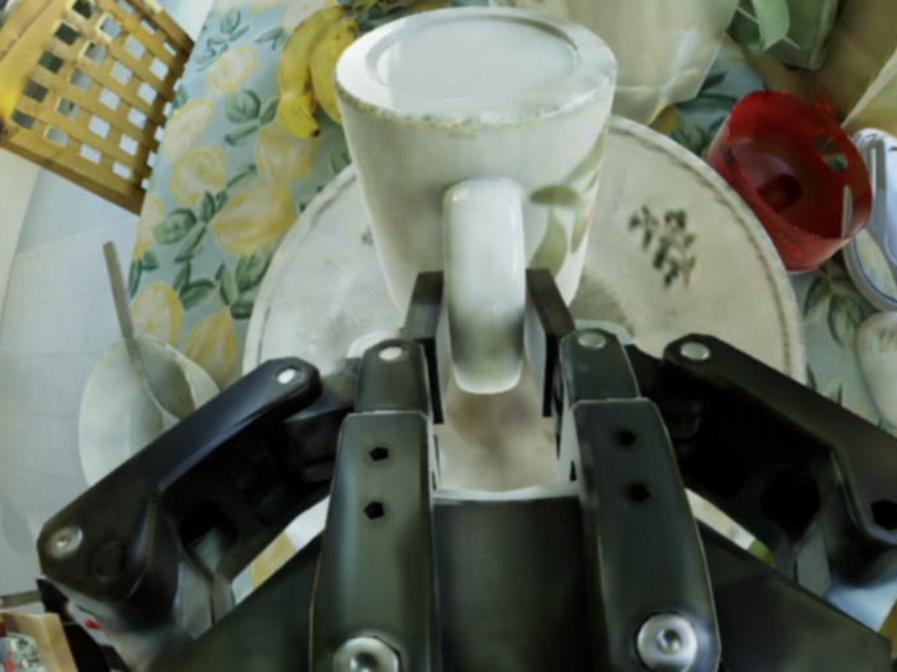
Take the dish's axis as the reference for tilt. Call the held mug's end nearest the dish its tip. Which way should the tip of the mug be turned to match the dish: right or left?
Right
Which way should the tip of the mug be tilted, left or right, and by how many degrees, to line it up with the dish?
Right, 6 degrees
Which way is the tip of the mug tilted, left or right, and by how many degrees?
Left, 6 degrees
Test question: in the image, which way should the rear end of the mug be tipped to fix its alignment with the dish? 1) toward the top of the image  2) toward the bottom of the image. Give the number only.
2
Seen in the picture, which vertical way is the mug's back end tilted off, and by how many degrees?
Up, 20°
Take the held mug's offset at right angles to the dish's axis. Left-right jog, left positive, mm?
-12 mm
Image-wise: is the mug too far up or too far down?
Too far up
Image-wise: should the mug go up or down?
Down
